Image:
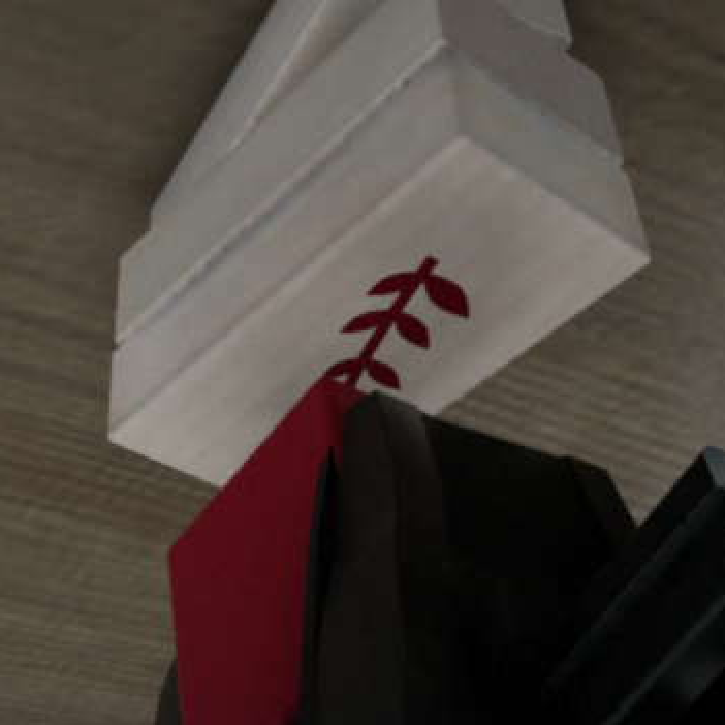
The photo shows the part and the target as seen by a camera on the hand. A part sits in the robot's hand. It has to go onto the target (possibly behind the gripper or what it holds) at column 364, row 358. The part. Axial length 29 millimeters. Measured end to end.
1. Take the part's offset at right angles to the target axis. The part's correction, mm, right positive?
3 mm
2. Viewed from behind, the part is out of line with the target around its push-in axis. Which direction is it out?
Counterclockwise
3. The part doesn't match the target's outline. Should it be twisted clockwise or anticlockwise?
clockwise
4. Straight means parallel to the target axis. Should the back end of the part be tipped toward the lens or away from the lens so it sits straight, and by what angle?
Away from the lens, 9°
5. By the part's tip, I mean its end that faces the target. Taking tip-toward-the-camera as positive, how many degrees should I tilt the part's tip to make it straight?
9 degrees
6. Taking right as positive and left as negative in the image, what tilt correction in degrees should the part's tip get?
6°
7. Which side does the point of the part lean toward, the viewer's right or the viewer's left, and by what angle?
The viewer's left, 6°
